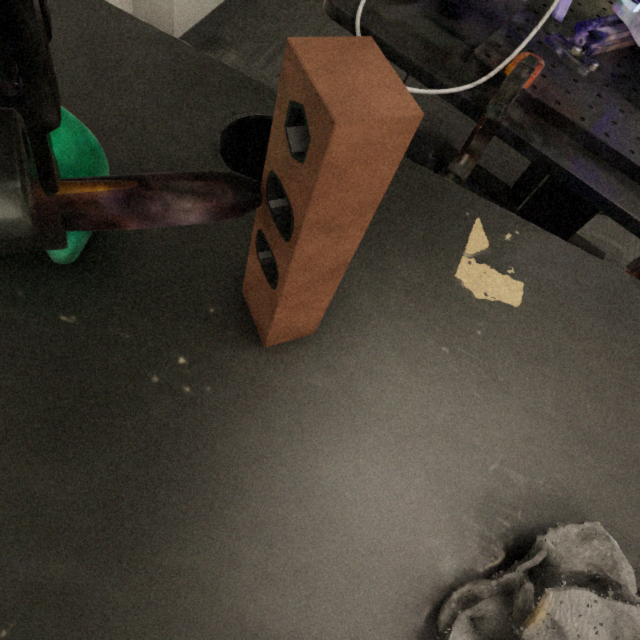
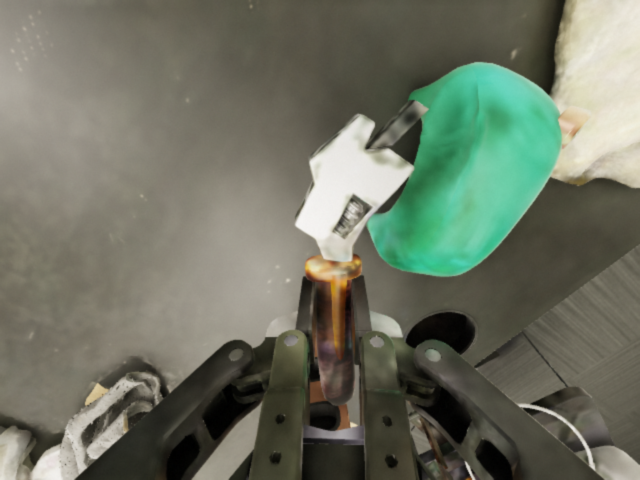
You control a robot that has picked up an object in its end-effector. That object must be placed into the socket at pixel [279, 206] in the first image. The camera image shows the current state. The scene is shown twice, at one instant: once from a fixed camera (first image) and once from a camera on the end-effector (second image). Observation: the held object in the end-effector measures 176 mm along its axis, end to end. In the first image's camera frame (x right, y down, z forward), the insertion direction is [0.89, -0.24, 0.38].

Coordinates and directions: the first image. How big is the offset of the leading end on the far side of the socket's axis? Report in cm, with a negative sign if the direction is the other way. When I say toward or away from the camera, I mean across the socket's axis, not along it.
1.57

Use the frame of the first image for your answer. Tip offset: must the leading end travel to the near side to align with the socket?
Yes

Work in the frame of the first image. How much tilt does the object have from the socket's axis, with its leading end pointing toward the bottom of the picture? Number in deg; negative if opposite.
6

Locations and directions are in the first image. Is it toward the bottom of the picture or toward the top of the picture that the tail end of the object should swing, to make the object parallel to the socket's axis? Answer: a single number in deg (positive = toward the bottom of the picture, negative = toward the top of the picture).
6

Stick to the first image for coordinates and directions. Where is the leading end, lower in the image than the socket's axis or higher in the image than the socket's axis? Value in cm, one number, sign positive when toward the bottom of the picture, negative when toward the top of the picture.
-0.64

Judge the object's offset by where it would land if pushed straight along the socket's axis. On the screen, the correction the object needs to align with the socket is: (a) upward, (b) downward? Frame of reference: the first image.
(b) downward

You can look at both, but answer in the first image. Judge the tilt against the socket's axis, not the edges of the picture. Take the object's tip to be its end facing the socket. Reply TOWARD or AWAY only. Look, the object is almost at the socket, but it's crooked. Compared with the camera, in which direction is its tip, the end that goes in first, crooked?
TOWARD

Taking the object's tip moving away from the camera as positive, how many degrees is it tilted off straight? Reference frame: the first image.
-3°

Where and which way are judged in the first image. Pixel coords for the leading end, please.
(258, 193)

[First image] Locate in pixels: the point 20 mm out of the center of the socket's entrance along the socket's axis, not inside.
(231, 214)

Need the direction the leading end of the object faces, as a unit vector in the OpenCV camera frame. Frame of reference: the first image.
[0.92, -0.14, 0.36]

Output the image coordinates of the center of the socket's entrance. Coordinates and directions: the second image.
(318, 418)

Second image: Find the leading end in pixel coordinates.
(339, 399)

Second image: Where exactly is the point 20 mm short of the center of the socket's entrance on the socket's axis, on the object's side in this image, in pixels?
(312, 398)

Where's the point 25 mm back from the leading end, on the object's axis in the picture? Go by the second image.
(338, 374)

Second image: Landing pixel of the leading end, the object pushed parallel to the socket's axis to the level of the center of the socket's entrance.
(339, 402)

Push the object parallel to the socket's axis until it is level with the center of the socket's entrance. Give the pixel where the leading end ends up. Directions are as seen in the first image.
(263, 192)
